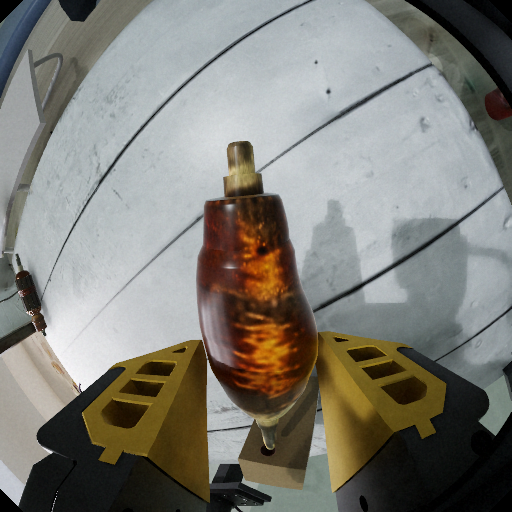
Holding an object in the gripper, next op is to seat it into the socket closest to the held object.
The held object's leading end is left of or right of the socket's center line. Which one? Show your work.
Leading end at (270, 446), socket at (267, 449)
Gap along the axis ≈ 4.6 mm
Pushed straight in, it lands at (271, 449)
Its miss has a component of 3.1 px right
Scale that way ≈ 1.67 px/mm
Offset = 3.1 / 1.67 = 1.9 mm
So: Right
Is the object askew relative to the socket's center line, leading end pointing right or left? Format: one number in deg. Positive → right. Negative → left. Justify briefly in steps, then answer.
Leading end at (270, 446)
50 mm back along its center line: (264, 399)
If it were straight, that would be at (265, 395)
The difference has a component of 2.1 px left
At about 2.21 px/mm, that's 2.1 / 2.21 = 1.0 mm
Its back end leans asin(1.0 / 50) = 1° that way, so its leading end points right
So: 1
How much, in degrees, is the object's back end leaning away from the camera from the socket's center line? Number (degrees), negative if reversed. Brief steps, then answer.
Leading end at (270, 446)
50 mm back along its center line: (264, 399)
If it were straight, that would be at (265, 395)
The difference has a component of 3.9 px toward the camera
At about 1.56 px/mm, that's 3.9 / 1.56 = 2.5 mm
Its back end leans asin(2.5 / 50) = 3° that way, so its leading end points away from the camera
So: -3
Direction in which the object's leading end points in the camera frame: [0.10, 0.95, 0.30]
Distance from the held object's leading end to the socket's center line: 1.9 mm
